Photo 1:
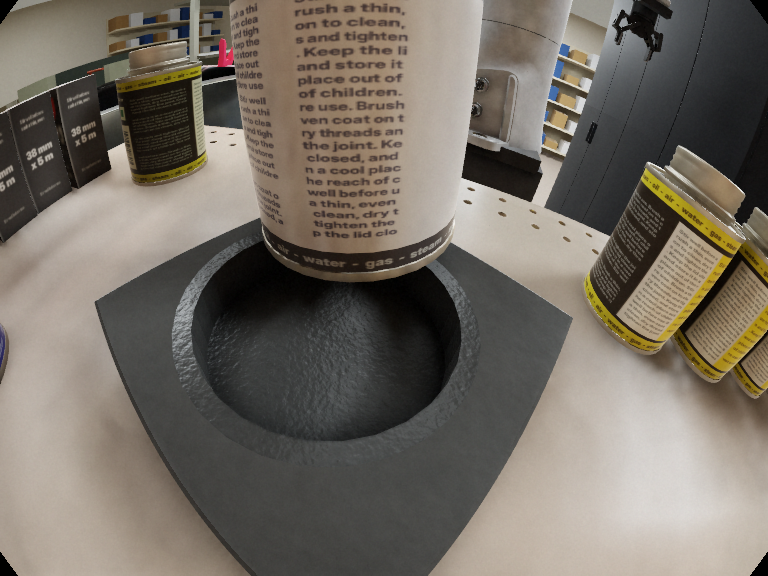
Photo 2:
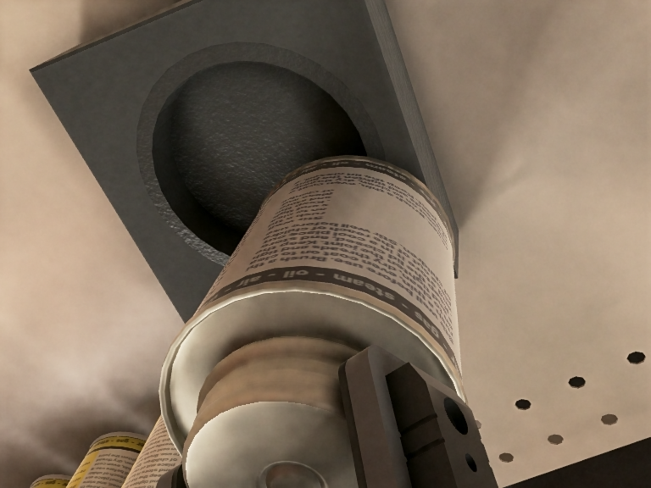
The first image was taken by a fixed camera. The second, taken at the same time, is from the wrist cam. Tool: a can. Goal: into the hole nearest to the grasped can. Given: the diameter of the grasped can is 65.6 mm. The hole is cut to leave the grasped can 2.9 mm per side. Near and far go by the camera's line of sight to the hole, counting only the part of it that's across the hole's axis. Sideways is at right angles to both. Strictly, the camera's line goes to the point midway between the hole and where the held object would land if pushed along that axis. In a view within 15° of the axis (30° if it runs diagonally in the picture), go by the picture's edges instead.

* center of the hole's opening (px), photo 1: (326, 306)
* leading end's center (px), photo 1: (358, 216)
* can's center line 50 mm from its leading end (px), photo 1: (356, 66)
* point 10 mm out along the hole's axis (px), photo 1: (327, 278)
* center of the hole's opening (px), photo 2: (258, 173)
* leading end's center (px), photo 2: (351, 251)
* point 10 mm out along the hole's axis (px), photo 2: (249, 187)
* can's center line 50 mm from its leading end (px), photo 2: (329, 340)
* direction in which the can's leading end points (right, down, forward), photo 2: [0.15, -0.44, 0.89]
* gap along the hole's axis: 4.7 mm
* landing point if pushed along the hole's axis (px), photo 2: (353, 243)
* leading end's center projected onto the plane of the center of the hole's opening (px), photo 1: (356, 228)

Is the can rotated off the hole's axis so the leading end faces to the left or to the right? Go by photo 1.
right

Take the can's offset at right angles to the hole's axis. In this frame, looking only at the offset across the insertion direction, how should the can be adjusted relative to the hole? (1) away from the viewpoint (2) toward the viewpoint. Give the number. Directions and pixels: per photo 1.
2

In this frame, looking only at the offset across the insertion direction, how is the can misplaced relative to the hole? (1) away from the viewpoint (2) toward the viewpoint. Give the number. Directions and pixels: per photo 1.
1

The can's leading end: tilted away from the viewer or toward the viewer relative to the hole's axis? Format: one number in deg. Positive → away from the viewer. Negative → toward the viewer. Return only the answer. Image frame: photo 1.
1
